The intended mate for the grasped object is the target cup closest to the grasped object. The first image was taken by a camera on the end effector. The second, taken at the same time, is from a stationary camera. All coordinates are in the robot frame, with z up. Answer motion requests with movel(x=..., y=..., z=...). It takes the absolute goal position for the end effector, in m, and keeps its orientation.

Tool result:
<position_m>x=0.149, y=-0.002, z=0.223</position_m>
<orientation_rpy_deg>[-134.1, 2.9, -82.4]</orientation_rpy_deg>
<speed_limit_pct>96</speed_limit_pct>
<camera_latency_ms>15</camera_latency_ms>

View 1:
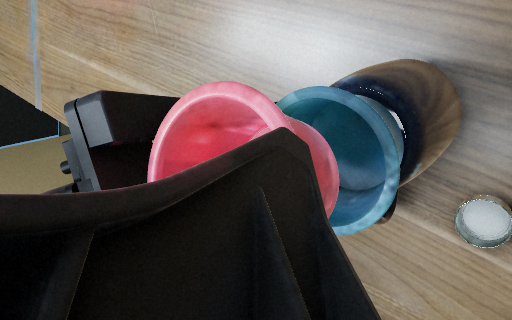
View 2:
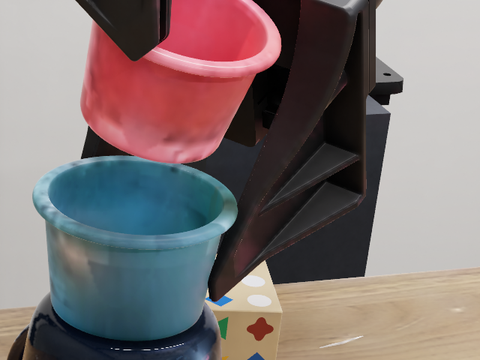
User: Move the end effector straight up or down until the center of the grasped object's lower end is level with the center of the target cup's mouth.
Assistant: movel(x=0.149, y=-0.002, z=0.194)

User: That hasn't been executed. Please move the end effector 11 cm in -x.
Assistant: movel(x=0.039, y=-0.002, z=0.223)
